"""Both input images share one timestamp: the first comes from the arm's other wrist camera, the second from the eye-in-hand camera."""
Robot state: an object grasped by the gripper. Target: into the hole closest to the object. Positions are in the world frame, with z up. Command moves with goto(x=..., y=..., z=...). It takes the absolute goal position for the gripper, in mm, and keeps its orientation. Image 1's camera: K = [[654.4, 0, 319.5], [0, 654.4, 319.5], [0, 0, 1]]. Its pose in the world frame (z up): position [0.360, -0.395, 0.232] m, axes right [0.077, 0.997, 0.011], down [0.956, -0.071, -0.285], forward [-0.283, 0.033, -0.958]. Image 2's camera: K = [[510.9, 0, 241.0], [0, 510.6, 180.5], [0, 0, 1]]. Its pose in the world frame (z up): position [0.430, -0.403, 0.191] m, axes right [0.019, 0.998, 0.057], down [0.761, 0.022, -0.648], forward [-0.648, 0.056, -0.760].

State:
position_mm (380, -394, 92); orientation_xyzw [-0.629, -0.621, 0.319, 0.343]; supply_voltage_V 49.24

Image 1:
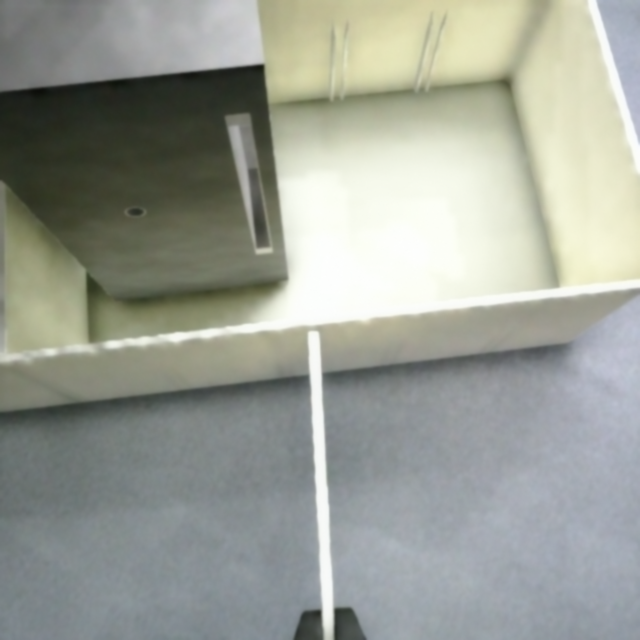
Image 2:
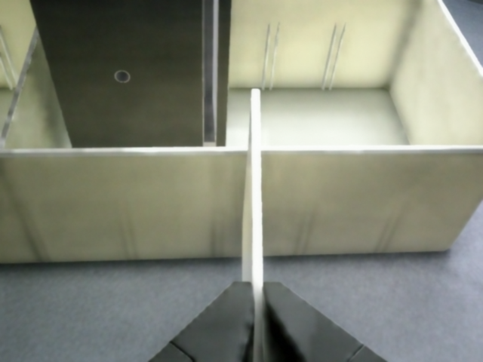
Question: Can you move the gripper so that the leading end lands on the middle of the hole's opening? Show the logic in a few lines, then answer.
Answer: Now at (380, -394, 92)
Move by (-45, -13, -1)
x: 380 - 45 = 335
y: -394 - 13 = -407
z: 92 - 1 = 91
Final answer: goto(x=335, y=-407, z=91)

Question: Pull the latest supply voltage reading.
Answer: 49.24 V
